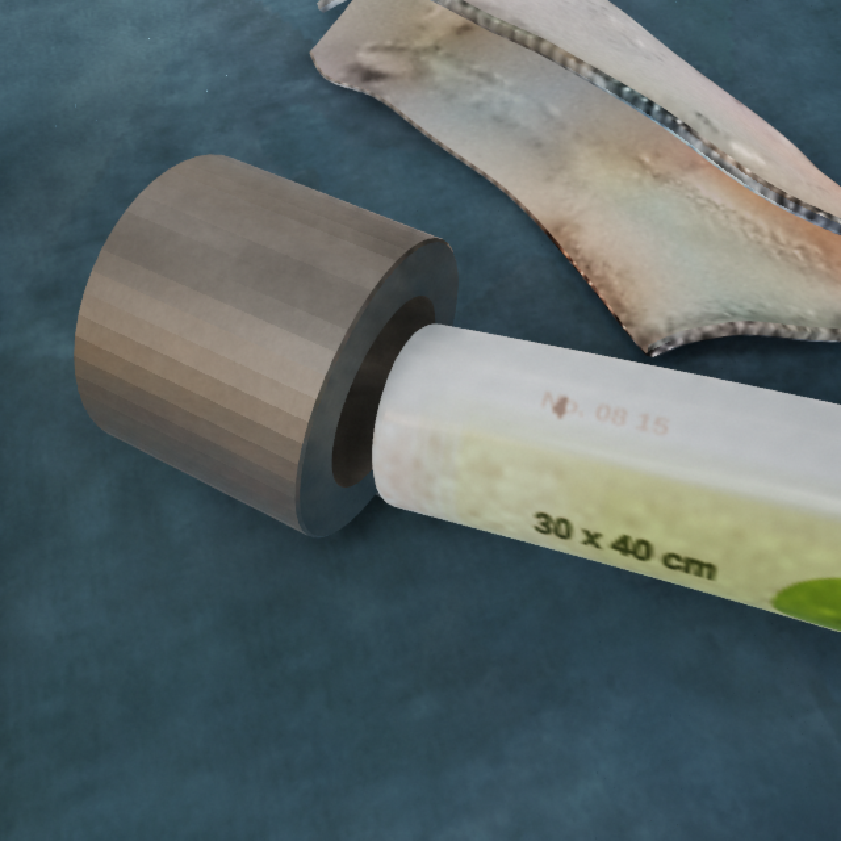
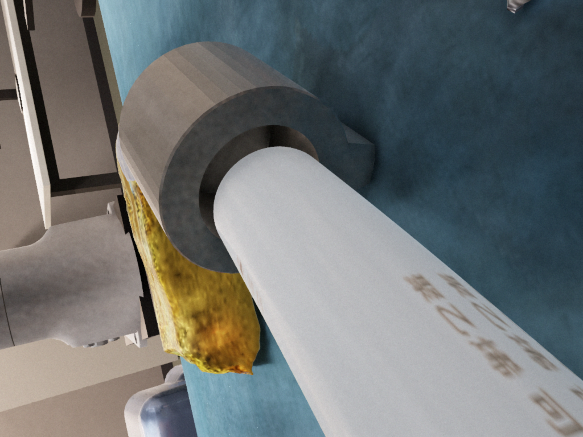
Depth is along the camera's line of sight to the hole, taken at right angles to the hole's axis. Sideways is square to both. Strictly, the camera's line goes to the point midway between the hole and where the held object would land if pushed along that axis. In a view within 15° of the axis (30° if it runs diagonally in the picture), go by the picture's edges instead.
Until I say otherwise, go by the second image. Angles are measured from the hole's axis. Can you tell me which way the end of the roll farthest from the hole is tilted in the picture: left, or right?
Left
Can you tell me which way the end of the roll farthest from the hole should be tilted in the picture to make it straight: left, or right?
Right
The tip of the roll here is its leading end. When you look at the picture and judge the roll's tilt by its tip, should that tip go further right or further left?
The tip should go further left.
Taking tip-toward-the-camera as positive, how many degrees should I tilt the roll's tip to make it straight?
11 degrees
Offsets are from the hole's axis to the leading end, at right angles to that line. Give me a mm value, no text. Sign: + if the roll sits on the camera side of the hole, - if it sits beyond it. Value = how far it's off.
-2
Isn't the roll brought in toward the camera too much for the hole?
No
